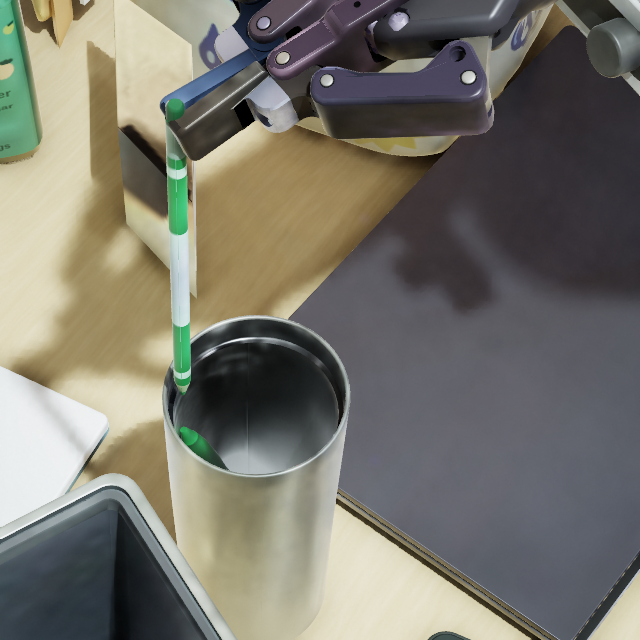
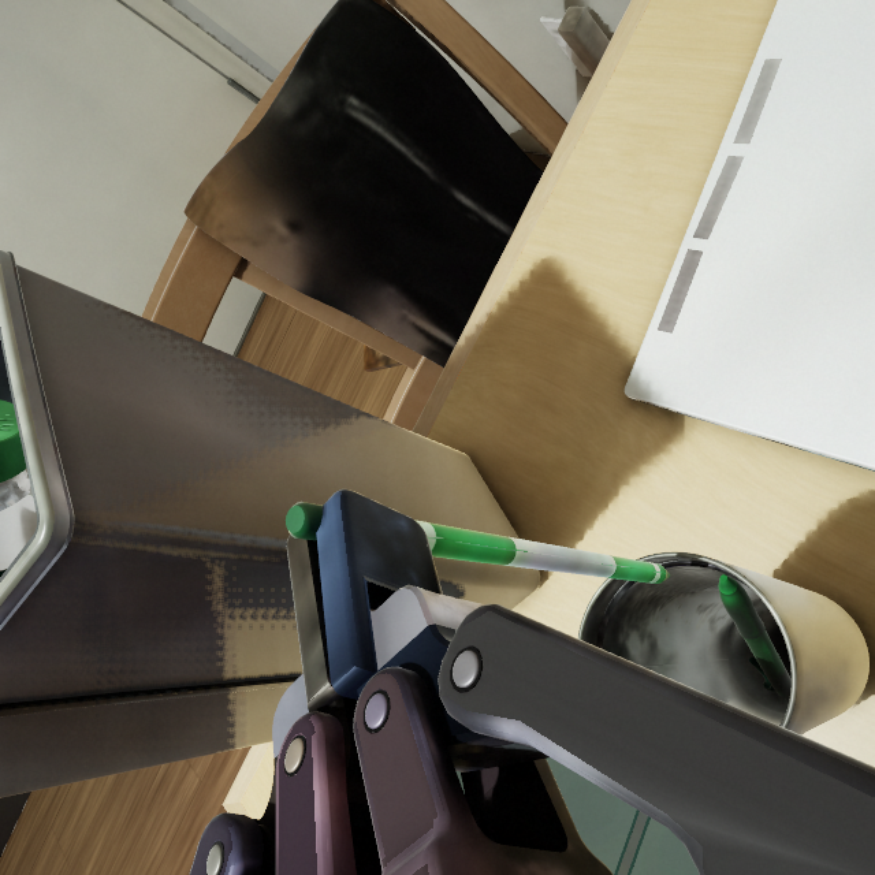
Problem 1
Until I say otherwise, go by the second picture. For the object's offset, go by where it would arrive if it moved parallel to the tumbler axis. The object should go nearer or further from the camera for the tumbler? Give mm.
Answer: Nearer, 3 mm.

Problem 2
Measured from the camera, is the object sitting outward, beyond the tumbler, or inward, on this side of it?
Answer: Outward

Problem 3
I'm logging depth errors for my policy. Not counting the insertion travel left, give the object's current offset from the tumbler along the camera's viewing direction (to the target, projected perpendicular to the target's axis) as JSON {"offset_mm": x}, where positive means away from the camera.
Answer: {"offset_mm": 3}

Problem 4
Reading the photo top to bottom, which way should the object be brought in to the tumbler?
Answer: Toward the bottom

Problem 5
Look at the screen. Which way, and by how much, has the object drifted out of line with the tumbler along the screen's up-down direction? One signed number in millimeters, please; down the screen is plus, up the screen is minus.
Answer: -31 mm

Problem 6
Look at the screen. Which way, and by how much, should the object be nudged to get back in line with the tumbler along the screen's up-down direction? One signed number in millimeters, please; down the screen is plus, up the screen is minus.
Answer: +31 mm
